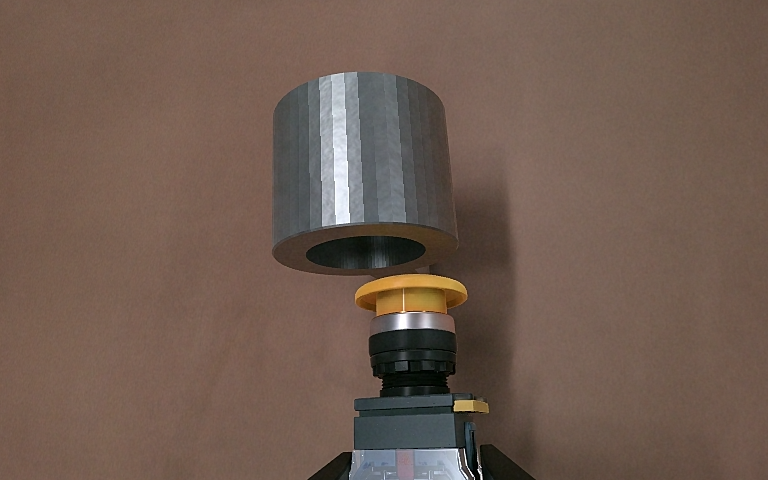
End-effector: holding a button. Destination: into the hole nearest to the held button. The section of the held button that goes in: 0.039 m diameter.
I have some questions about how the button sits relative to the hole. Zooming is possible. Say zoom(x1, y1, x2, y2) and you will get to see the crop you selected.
zoom(170, 120, 530, 480)
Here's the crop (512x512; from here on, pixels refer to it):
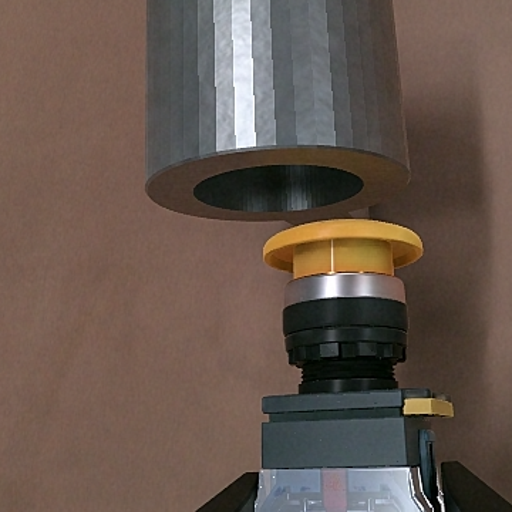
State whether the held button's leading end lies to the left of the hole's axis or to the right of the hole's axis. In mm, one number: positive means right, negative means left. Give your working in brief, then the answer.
Leading end at [341, 233], hole at [278, 190]
Gap along the axis ≈ 10.9 mm
Pushed straight in, it lands at [338, 191]
Its miss has a component of 59.9 px right
Scale that way ≈ 4.0 px/mm
Offset = 59.9 / 4.0 = 15.0 mm
Final answer: +15.0
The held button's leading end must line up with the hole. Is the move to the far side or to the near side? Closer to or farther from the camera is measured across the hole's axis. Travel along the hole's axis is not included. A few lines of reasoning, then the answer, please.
Leading end at [341, 233], hole at [278, 190]
Gap along the axis ≈ 10.9 mm
Pushed straight in, it lands at [338, 191]
Its miss has a component of 4.5 px to the far side
Scale that way ≈ 1.08 px/mm
Offset = 4.5 / 1.08 = 4.2 mm
Final answer: near side
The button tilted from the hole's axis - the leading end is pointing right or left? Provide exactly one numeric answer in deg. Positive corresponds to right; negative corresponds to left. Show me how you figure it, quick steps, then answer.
Leading end at [341, 233]
50 mm back along its center line: [351, 449]
If it were straight, that would be at [357, 448]
The difference has a component of 6.3 px left
At about 4.43 px/mm, that's 6.3 / 4.43 = 1.4 mm
Its back end leans asin(1.4 / 50) = 2° that way, so its leading end points right
Final answer: +2
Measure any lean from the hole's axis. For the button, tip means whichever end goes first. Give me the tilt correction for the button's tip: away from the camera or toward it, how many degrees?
Toward the camera, 4°
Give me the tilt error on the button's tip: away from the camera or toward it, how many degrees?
Away from the camera, 4°
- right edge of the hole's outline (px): [363, 185]
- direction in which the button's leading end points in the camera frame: [-0.03, -0.93, 0.36]
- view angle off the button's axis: 74°
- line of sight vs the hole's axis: 74°
